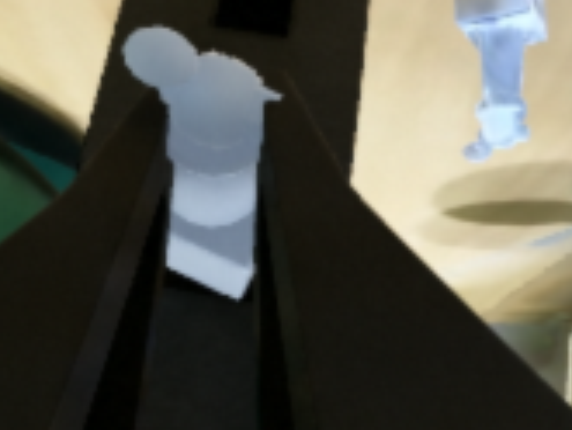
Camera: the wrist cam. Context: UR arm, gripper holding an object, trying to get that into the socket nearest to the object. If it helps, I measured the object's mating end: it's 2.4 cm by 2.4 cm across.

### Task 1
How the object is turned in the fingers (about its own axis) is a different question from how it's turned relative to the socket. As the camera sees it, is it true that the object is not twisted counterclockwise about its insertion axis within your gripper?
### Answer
Yes
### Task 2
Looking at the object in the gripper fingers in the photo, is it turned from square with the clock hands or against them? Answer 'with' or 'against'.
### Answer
with
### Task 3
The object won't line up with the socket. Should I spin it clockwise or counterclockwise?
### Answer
Spin it 16° counterclockwise.
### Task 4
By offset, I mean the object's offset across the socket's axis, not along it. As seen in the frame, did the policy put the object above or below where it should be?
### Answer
Above
